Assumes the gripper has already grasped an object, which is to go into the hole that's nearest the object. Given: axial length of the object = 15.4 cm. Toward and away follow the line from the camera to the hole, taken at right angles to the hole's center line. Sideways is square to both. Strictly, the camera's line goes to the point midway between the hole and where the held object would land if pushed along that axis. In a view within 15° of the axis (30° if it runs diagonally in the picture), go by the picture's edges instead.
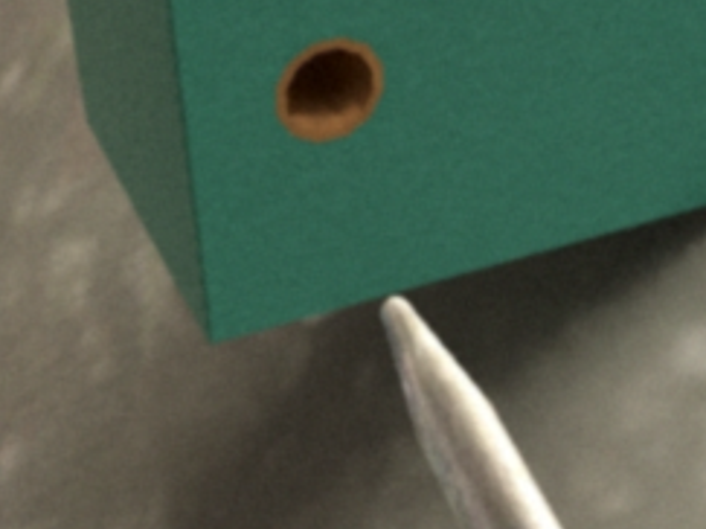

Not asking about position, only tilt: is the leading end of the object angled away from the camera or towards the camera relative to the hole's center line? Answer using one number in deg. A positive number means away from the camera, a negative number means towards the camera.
8
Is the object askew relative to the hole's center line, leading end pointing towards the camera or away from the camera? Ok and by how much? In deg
away, 8 deg
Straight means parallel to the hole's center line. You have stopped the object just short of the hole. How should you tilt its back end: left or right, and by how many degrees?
Right, 3°
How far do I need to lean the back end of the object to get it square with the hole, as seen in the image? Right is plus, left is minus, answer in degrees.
3°
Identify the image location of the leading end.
[394, 308]
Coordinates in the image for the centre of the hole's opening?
[329, 90]
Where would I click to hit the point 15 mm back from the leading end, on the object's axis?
[460, 430]
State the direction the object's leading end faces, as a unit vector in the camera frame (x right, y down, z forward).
[-0.29, -0.59, 0.76]
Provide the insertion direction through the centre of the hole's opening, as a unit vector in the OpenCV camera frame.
[-0.40, -0.63, 0.67]
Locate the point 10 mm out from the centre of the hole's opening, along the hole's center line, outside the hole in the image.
[377, 155]
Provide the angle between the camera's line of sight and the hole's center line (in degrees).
37 deg
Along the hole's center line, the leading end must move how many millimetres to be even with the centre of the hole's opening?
27.0 mm
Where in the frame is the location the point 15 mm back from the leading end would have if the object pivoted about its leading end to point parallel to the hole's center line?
[483, 441]
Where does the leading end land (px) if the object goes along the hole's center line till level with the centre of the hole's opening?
[263, 113]
